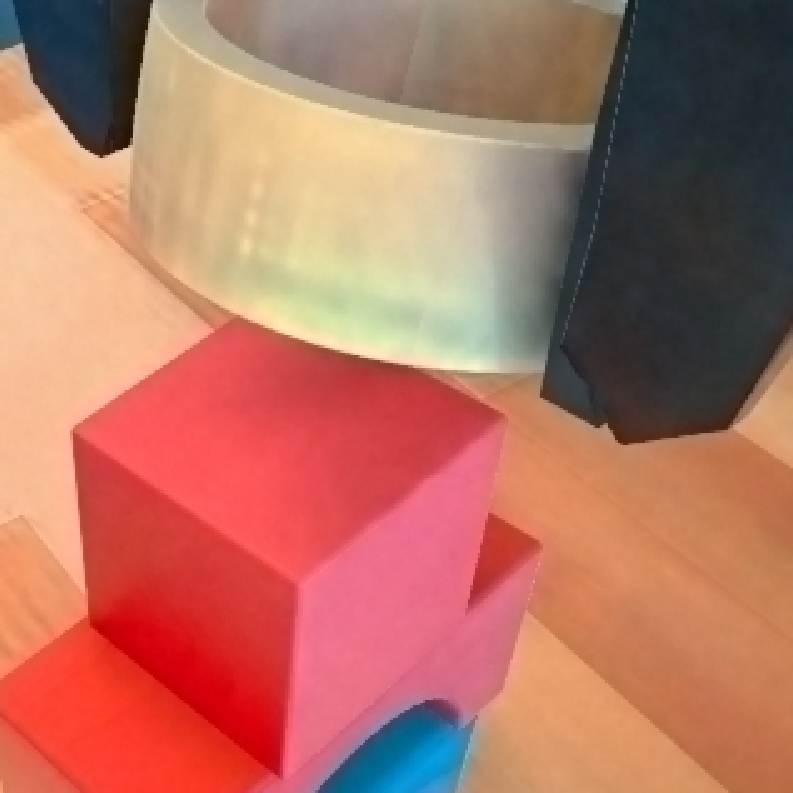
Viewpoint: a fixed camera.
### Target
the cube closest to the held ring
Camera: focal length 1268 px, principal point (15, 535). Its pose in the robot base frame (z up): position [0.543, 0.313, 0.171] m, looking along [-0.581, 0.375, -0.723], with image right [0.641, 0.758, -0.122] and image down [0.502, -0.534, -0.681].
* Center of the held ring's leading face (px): (394, 233)
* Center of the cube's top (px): (284, 418)
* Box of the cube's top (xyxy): [64, 286, 515, 586]
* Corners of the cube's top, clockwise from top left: (64, 426), (272, 286), (515, 410), (299, 586)
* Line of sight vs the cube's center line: 48°
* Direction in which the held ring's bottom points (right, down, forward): [-0.07, 0.78, 0.62]
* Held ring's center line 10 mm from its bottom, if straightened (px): (407, 111)
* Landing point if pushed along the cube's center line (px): (368, 468)
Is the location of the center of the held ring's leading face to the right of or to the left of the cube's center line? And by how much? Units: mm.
7.8 mm right
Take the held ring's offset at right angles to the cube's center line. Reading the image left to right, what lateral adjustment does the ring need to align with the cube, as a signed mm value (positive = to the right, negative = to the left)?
-7.8 mm
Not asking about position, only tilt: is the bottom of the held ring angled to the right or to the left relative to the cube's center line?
Left
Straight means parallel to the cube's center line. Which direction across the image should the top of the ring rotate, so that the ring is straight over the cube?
Left
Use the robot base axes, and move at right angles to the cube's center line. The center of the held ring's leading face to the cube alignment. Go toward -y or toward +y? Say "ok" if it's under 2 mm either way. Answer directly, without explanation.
ok
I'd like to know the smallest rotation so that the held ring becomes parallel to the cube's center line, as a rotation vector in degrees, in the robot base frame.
[14, -1, 0]
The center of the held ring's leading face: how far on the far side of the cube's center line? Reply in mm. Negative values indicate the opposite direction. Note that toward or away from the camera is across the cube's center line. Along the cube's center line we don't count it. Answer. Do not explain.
-6.1
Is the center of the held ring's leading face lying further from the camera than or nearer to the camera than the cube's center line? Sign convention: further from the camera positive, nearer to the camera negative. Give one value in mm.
-6.1
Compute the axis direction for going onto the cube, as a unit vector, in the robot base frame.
[0.00, 0.00, -1.00]
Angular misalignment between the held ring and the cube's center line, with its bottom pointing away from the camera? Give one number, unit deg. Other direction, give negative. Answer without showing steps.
-11
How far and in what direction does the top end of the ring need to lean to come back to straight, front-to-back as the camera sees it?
11° toward the camera
